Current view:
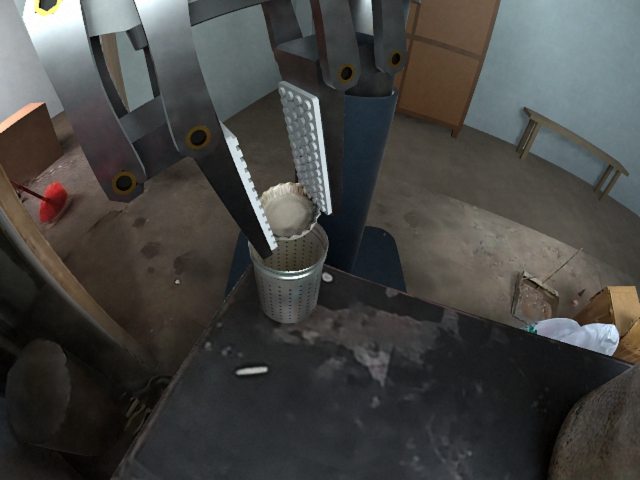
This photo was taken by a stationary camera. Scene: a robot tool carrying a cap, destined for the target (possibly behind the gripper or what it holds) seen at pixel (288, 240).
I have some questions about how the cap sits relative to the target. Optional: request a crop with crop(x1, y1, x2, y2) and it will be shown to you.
crop(210, 150, 370, 310)
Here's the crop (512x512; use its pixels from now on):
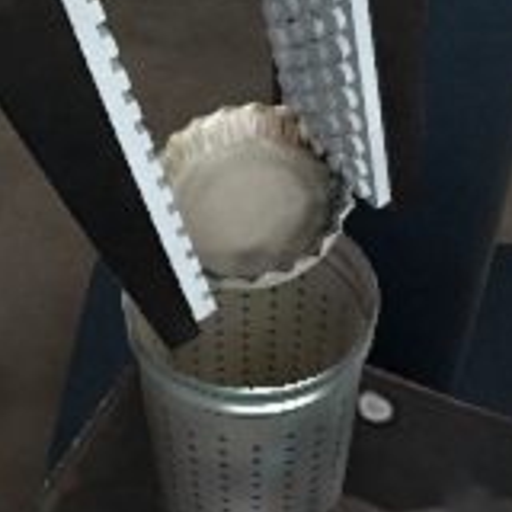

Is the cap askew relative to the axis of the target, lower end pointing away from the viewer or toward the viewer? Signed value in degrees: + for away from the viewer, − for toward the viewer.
11

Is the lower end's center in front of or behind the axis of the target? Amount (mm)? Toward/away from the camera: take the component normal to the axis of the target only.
0.0 mm

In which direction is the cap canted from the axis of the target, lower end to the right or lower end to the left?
Right

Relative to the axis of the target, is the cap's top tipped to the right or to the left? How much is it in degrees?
Left, 9 deg

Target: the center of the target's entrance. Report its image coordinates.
(251, 289)

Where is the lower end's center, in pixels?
(252, 212)

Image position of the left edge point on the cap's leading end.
(160, 219)

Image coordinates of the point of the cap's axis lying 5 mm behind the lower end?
(246, 190)

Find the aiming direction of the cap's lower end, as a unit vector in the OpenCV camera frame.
[0.06, 0.51, 0.86]

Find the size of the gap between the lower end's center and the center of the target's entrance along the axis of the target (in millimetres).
15.4 mm

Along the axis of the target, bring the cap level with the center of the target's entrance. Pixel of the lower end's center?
(251, 289)
